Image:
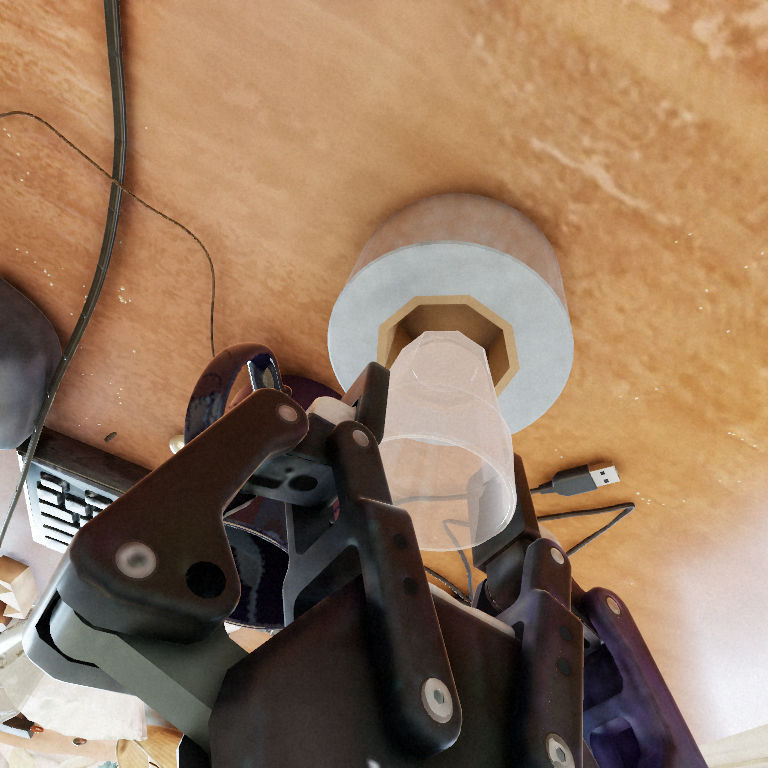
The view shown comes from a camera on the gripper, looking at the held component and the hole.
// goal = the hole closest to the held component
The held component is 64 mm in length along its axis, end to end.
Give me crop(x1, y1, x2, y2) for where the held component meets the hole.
crop(300, 250, 600, 550)
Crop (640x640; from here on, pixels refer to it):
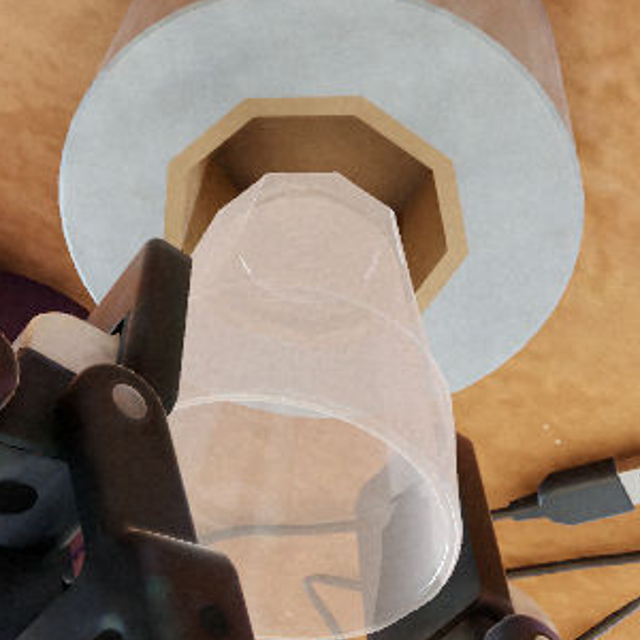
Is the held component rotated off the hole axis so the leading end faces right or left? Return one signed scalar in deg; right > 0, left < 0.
-0.3
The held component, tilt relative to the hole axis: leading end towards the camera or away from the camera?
towards
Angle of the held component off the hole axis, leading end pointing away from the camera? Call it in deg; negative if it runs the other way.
-1.5
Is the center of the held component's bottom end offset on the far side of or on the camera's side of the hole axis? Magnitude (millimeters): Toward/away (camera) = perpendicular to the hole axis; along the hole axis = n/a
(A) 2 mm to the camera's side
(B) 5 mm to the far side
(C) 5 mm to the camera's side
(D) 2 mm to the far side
D
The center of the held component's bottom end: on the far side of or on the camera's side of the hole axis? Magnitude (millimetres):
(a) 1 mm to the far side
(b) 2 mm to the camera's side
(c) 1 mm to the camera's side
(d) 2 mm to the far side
d
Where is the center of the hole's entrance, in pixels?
(310, 229)
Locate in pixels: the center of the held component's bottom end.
(307, 247)
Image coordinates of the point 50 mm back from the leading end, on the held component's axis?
(277, 455)
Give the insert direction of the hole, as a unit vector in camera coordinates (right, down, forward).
[0.17, -0.60, 0.78]
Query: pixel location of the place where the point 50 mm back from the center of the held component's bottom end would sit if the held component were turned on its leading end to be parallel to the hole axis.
(276, 448)
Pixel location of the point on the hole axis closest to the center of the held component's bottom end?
(309, 238)
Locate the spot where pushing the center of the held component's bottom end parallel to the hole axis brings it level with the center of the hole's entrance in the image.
(308, 238)
